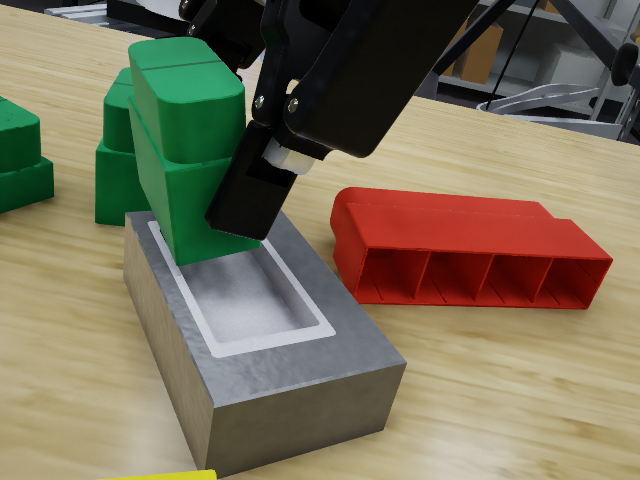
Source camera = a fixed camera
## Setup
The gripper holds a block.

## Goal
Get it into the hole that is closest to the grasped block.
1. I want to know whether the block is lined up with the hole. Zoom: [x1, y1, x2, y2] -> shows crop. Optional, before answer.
[80, 30, 470, 420]
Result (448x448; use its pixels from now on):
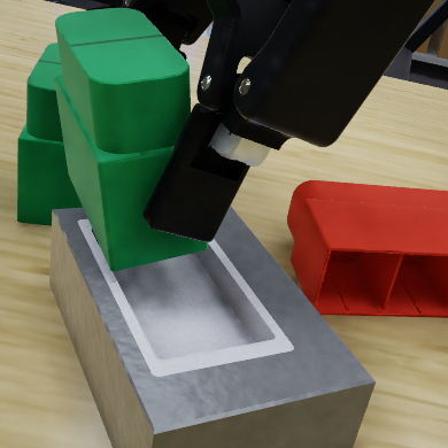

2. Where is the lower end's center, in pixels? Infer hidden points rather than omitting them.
(133, 208)

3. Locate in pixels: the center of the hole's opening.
(177, 279)

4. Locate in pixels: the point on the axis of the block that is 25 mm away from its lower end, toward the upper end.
(127, 143)

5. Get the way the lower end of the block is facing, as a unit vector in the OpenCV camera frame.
[-0.04, 0.81, 0.59]

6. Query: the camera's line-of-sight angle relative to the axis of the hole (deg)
55

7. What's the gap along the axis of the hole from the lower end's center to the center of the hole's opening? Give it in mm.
6.4 mm

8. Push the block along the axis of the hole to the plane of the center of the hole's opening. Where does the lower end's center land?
(131, 224)

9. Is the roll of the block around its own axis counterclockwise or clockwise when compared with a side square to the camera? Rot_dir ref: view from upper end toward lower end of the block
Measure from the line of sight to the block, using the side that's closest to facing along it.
Counterclockwise

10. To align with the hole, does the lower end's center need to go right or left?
Right

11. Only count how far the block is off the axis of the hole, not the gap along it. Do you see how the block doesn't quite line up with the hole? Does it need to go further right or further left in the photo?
It needs to go further right.

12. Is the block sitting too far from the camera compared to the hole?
Yes

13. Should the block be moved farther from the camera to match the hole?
No

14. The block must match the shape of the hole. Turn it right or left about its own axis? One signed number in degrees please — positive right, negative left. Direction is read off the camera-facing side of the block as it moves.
2

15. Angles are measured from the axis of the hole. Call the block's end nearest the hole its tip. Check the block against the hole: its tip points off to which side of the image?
Right

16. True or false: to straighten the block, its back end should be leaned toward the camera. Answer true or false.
false
